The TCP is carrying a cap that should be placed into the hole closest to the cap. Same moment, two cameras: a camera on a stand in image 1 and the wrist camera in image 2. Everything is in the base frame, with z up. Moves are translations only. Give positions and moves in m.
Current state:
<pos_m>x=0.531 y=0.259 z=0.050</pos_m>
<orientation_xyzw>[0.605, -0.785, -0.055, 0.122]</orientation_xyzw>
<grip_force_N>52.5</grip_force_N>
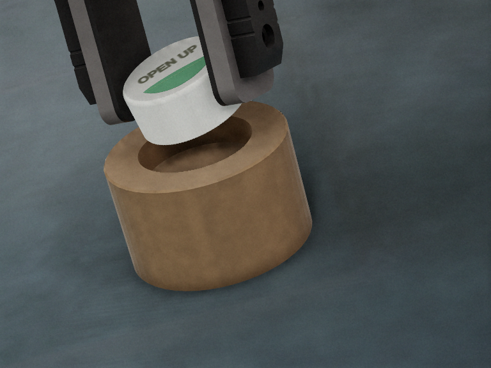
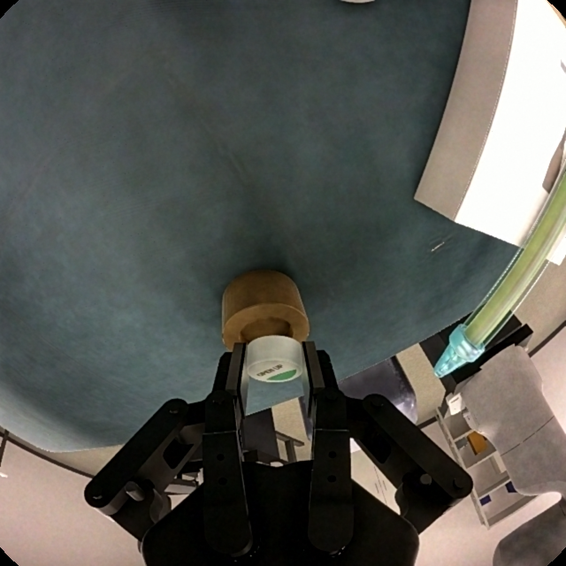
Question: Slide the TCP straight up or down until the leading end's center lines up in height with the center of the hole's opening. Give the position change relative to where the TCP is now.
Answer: x=0.000 y=0.000 z=-0.010
